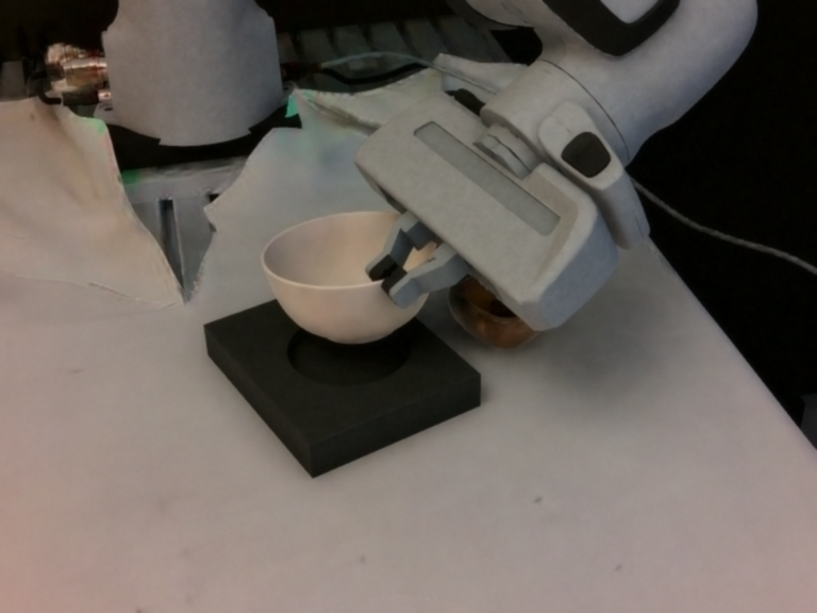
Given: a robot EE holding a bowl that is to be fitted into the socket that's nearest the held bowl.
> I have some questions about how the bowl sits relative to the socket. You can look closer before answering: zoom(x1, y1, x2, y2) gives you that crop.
zoom(220, 190, 520, 490)
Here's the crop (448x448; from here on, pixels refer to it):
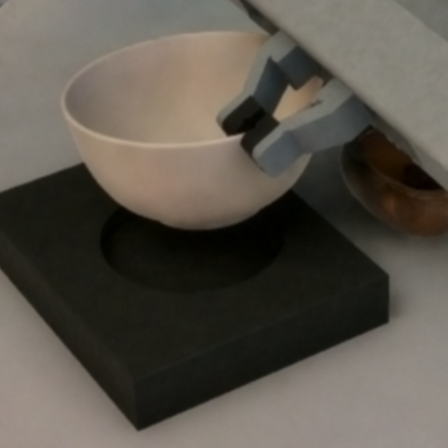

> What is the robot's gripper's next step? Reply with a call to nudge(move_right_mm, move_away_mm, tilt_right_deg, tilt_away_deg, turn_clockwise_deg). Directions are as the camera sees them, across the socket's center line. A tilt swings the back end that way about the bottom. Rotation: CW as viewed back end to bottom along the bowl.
nudge(-7.9, -10.8, 3, -7, 0)

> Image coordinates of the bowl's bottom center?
(208, 201)

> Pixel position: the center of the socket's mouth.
(192, 235)

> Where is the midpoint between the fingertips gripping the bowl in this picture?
(240, 151)

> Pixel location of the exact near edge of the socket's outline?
(195, 292)

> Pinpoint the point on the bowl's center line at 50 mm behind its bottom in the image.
(196, 101)

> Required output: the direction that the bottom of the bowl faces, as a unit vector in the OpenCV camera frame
[0.08, 0.88, 0.46]

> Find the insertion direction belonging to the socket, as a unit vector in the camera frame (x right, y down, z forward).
[0.02, 0.83, 0.56]

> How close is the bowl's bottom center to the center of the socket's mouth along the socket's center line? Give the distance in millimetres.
11 mm

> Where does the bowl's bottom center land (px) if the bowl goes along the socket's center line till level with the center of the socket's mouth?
(209, 220)

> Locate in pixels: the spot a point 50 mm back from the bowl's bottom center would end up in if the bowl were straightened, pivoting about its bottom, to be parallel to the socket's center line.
(202, 107)

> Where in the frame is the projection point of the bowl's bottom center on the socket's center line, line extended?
(191, 216)
